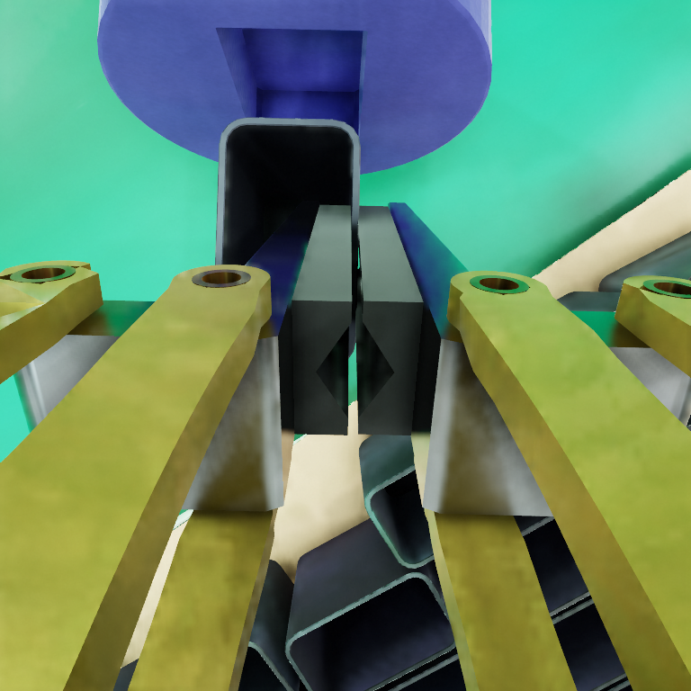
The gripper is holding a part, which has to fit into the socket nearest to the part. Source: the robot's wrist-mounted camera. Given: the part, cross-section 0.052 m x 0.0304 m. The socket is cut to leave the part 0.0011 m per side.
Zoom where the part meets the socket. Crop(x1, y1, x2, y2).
crop(170, 0, 460, 290)
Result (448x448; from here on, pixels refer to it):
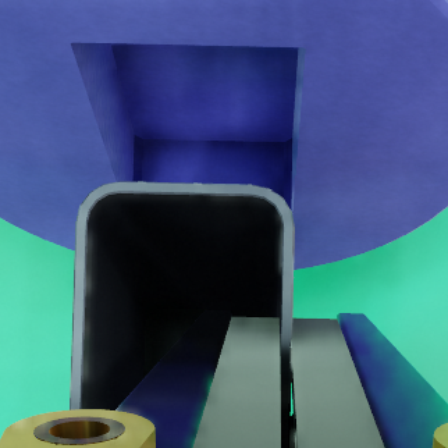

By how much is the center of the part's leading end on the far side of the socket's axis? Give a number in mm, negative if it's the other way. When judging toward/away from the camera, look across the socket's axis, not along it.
0

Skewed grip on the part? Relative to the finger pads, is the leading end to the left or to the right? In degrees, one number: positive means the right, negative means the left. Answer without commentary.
0

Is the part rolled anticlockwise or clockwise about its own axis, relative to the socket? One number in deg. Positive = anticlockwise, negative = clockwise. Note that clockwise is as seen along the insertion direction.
0

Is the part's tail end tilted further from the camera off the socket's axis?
yes

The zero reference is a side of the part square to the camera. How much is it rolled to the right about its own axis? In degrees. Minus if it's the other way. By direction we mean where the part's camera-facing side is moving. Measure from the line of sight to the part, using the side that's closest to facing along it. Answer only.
-5
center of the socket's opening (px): (202, 156)
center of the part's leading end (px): (201, 253)
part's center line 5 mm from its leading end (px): (200, 282)
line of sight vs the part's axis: 69 deg
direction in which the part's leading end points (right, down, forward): [0.02, -1.00, 0.03]
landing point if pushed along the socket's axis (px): (204, 158)
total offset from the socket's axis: 1 mm
